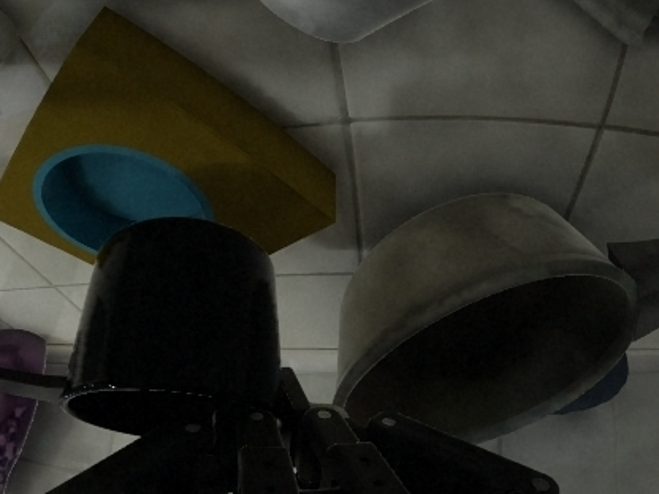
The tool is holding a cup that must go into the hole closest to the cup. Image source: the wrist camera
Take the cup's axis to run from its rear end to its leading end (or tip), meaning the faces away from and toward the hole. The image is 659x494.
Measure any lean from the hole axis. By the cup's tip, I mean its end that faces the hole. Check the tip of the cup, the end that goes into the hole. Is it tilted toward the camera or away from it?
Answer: Away from it

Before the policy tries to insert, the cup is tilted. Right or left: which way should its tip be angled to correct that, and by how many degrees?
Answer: Right, 5 degrees

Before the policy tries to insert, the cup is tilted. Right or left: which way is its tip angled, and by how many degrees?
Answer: Left, 5 degrees

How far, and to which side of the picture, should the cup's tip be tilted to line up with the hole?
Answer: 5° to the right

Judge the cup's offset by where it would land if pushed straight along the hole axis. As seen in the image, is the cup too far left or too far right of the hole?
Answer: Too far right

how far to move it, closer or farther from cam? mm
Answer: farther, 11.3 mm

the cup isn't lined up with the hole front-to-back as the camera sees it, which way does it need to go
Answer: back, away from the camera
